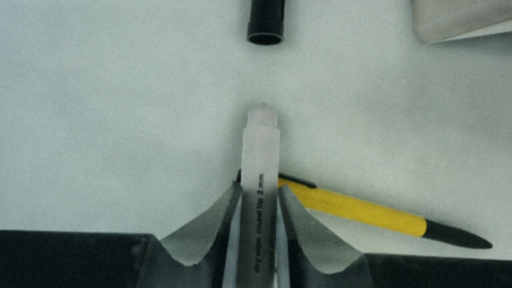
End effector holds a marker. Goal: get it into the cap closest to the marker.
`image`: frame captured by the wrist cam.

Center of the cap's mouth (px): (265, 39)
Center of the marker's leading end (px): (263, 102)
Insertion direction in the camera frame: [0.04, -1.00, 0.03]
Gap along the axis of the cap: 27 mm
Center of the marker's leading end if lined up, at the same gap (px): (262, 101)
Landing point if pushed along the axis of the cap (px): (266, 43)
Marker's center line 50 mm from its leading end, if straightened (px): (259, 215)

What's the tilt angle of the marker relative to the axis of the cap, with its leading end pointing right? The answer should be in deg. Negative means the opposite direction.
0

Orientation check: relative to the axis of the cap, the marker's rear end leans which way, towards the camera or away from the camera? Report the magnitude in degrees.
Towards, 13°

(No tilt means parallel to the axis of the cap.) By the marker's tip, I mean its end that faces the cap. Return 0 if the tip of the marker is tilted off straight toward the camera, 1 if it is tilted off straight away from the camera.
1

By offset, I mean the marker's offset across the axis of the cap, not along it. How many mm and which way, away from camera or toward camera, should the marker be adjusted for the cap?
5 mm toward the camera.

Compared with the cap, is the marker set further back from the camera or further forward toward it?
Further back
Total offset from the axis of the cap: 5 mm
